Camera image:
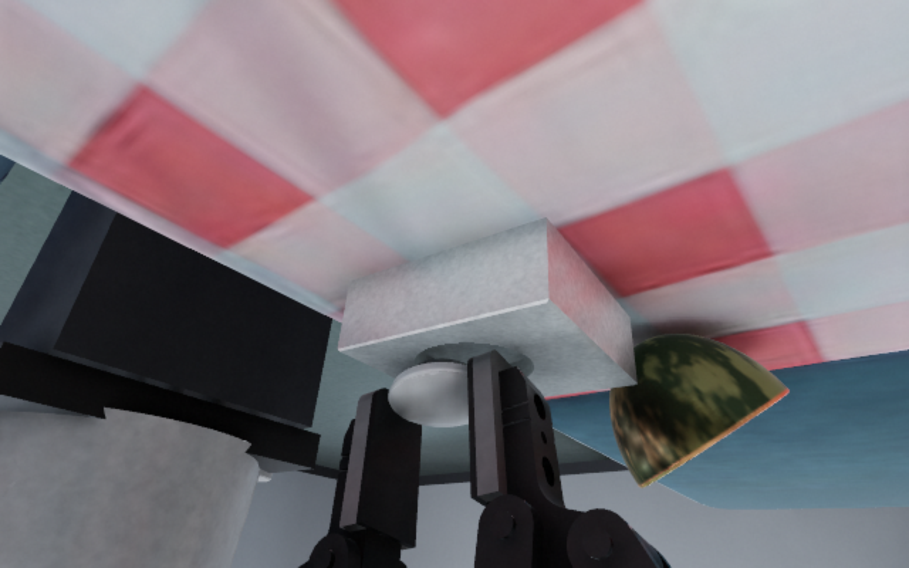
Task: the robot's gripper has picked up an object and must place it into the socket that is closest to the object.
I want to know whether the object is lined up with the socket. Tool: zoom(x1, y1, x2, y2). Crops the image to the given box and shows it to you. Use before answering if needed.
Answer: zoom(290, 200, 600, 510)
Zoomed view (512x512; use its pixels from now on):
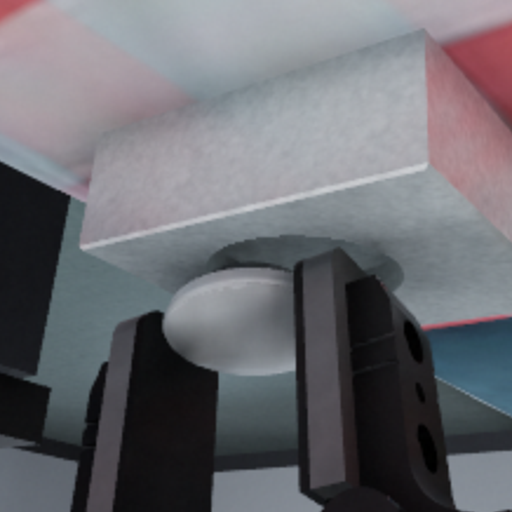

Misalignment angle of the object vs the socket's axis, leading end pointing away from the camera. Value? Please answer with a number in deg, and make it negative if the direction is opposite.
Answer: 13

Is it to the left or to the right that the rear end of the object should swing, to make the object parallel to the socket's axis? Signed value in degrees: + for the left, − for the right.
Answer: 3

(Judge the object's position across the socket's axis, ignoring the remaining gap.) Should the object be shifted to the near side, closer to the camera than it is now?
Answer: Yes

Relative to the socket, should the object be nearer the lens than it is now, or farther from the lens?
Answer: Nearer
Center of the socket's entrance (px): (304, 275)
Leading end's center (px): (252, 293)
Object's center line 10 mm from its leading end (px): (251, 346)
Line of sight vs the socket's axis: 69 degrees
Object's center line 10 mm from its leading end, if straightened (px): (248, 351)
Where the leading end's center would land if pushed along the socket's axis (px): (253, 280)
